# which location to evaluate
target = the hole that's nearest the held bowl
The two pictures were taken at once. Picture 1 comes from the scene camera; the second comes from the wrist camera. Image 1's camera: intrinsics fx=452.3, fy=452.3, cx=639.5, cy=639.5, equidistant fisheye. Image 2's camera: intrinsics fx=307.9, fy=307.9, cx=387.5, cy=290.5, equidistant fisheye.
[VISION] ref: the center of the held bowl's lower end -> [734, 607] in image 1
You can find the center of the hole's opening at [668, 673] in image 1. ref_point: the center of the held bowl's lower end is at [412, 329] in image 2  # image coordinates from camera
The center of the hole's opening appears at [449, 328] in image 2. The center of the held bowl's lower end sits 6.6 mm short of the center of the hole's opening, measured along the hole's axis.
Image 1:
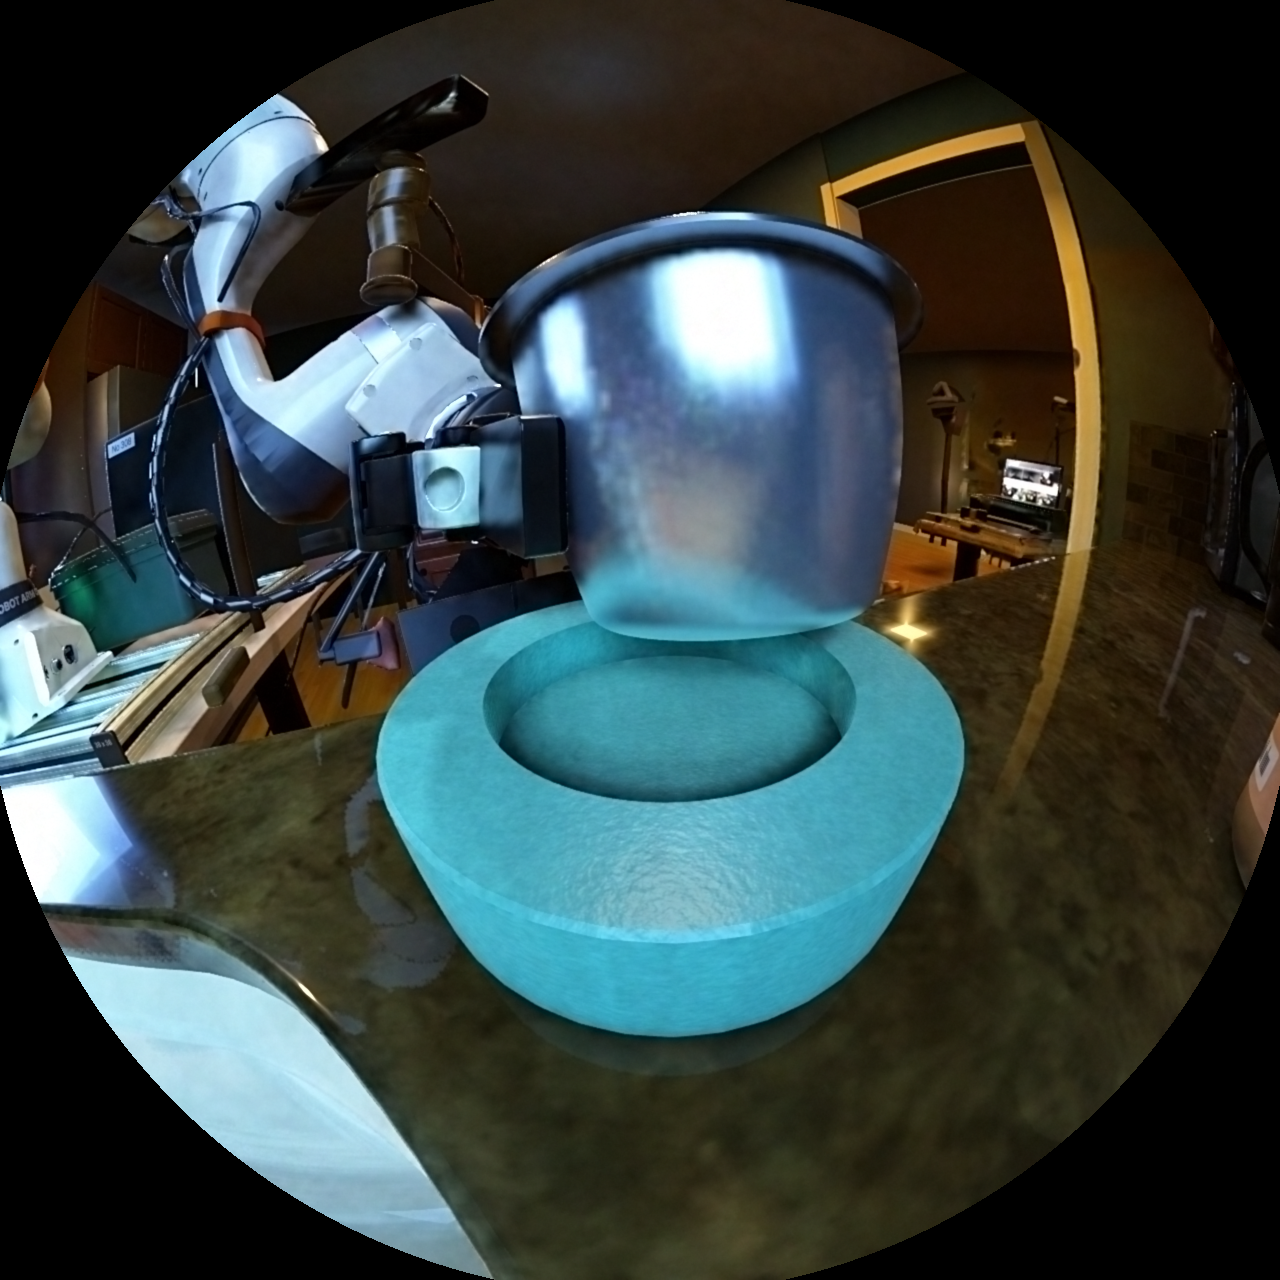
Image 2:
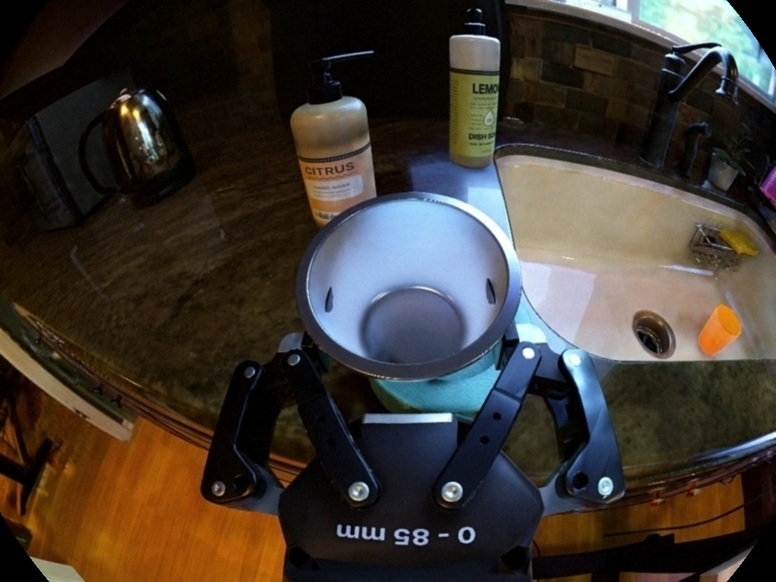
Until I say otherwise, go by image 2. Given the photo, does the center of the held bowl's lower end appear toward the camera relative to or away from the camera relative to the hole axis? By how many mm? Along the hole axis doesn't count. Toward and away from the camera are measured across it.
Toward, 7.4 mm
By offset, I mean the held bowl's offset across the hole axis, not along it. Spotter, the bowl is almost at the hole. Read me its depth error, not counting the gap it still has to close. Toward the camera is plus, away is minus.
+7.4 mm
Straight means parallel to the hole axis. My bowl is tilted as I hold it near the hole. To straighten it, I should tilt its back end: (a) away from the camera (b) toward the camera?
a
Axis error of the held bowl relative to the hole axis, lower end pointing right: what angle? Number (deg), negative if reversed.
1
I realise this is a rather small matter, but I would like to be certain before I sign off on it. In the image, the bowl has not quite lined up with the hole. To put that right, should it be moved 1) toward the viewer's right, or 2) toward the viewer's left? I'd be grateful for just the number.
1
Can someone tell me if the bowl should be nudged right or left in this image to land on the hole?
It should be nudged right.
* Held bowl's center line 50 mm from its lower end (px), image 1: [708, 373]
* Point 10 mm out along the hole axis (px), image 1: [667, 621]
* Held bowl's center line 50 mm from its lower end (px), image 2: [407, 277]
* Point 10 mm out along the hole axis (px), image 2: [450, 317]
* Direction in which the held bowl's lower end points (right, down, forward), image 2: [0.11, 0.54, 0.83]
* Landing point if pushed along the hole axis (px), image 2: [412, 336]
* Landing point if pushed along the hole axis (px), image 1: [733, 636]
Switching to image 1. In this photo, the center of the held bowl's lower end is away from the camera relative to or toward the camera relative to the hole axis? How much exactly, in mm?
Away, 17.7 mm
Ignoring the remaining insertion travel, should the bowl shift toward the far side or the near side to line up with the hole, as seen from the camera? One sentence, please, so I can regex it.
It should shift toward the near side.
